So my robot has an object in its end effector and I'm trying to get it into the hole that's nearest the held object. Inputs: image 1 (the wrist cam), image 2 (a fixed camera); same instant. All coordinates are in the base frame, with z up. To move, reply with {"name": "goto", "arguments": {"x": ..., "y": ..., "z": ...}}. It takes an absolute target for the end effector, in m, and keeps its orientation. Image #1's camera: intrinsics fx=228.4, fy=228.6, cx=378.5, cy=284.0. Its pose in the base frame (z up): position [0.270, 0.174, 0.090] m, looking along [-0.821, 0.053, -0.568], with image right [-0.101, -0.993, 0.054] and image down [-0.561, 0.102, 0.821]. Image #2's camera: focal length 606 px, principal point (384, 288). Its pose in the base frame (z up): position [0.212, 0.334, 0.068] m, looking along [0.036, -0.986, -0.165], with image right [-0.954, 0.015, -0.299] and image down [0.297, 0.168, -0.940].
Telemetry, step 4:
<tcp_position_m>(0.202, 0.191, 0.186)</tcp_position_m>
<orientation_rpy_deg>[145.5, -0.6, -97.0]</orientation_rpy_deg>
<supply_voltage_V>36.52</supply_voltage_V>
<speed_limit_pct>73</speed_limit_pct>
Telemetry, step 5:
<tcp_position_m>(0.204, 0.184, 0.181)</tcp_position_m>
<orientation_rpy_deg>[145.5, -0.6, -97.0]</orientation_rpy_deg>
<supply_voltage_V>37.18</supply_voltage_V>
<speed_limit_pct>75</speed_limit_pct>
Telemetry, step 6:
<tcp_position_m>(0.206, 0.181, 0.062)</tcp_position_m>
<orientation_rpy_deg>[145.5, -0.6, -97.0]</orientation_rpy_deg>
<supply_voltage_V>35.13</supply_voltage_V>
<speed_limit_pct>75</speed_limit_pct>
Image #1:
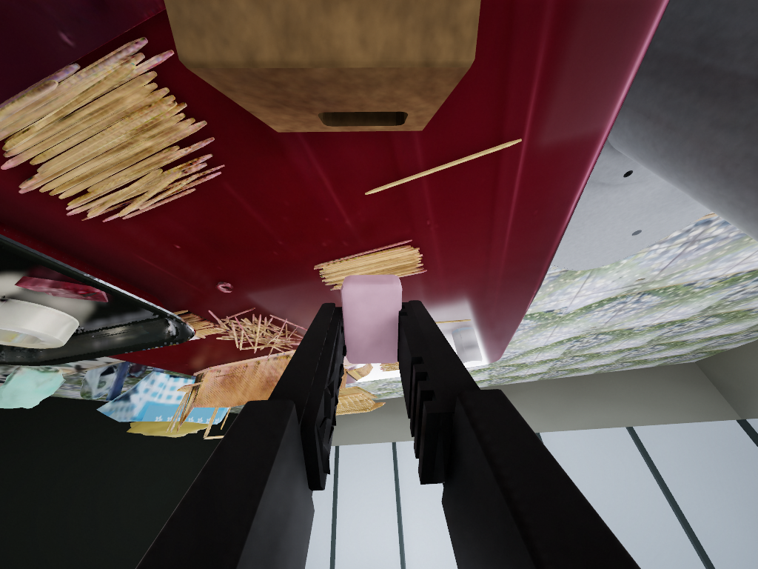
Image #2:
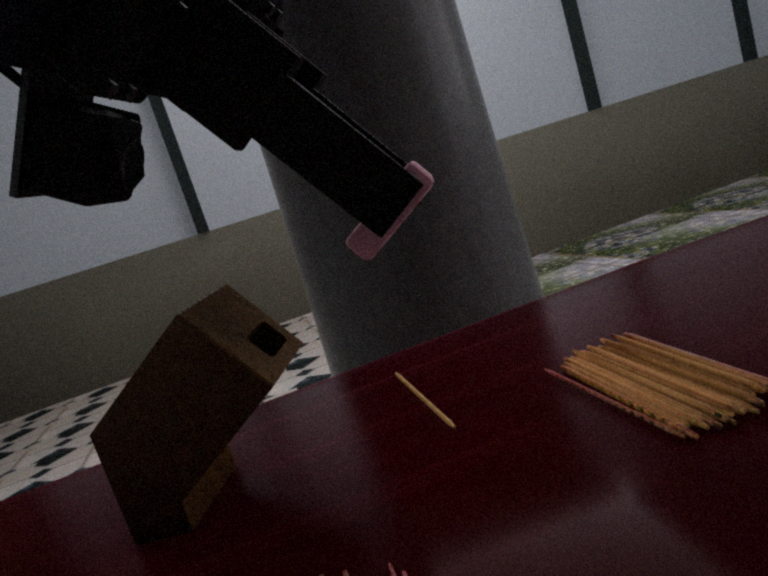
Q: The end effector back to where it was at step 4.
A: {"name": "goto", "arguments": {"x": 0.202, "y": 0.191, "z": 0.186}}

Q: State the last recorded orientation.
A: [145.5, -0.6, -97.0]
